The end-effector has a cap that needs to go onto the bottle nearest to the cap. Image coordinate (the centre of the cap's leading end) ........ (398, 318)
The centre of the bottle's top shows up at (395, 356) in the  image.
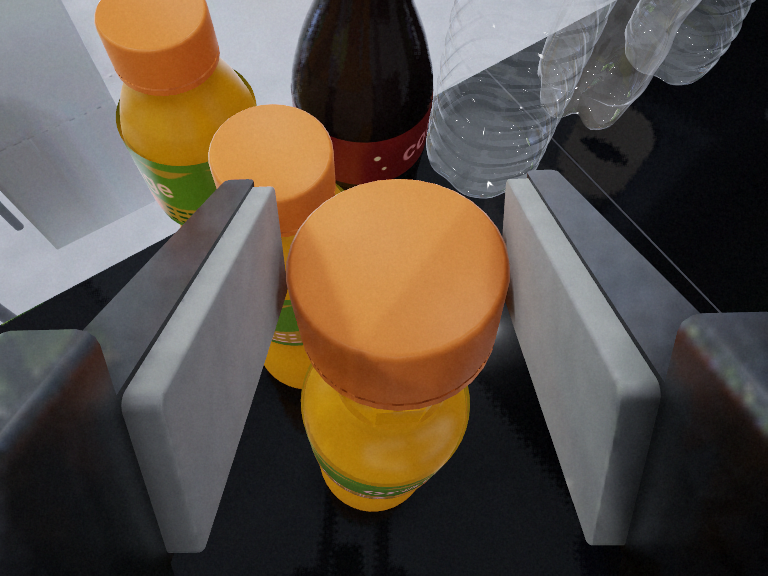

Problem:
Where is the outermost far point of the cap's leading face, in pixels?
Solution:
(416, 242)
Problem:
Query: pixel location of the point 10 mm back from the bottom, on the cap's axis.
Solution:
(397, 286)
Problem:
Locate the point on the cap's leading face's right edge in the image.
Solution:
(495, 335)
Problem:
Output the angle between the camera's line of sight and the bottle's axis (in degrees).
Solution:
18
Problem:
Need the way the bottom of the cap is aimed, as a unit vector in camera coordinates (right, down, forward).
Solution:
[0.03, 0.53, 0.85]
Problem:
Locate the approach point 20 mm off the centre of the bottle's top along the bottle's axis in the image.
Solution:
(402, 324)
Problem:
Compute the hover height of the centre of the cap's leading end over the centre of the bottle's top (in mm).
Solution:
35.2
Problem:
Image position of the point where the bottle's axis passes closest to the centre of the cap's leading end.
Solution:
(409, 293)
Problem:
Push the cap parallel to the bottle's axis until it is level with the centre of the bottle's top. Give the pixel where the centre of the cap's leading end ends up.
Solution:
(386, 376)
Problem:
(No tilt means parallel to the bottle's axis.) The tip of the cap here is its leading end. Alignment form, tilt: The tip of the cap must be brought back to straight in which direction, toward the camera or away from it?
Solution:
The tip must be brought back 7° away from the camera.
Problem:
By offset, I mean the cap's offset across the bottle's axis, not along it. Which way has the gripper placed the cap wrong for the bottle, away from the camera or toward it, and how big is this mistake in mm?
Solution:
Toward the camera, 5.1 mm.
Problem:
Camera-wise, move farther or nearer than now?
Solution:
Farther
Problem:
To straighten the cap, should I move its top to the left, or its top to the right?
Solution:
Top to the right
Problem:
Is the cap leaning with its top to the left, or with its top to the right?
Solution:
Top to the left
